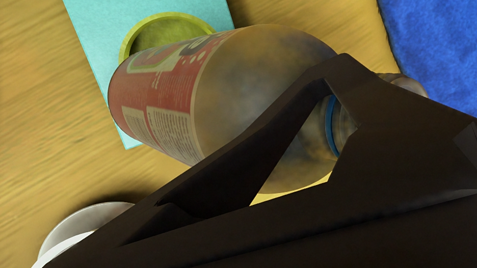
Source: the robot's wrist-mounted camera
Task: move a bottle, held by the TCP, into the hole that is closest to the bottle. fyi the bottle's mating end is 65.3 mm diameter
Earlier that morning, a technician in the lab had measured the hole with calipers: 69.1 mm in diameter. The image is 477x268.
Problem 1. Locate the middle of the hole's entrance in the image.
(177, 63)

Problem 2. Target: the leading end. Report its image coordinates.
(162, 96)

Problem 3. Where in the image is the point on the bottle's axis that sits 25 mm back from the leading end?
(176, 97)

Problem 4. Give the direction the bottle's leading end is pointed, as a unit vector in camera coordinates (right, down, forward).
[-0.67, -0.04, 0.74]

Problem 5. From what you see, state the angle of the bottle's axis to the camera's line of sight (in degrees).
18 degrees

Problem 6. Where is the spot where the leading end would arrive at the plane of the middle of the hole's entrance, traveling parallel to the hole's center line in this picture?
(163, 92)

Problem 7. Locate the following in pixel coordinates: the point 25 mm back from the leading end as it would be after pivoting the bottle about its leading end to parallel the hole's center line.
(162, 101)

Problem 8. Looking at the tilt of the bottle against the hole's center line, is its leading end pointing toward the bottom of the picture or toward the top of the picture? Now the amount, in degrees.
Down, 3 degrees

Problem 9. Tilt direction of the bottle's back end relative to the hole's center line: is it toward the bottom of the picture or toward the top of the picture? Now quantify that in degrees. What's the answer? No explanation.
Up, 3 degrees

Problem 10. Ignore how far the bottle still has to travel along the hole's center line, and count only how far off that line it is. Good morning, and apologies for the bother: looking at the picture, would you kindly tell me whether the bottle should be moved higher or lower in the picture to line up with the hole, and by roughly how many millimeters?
Higher, by 21 mm

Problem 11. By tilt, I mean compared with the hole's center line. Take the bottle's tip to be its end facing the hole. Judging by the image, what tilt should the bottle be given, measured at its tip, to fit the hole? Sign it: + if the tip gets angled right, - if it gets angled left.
19°

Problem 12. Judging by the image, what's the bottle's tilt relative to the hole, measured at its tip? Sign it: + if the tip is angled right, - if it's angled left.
-19°

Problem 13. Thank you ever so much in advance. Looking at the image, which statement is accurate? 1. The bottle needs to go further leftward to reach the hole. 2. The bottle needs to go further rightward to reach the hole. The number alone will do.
2

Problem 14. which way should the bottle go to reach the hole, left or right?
right

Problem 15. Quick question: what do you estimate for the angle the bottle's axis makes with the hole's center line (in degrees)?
19 degrees
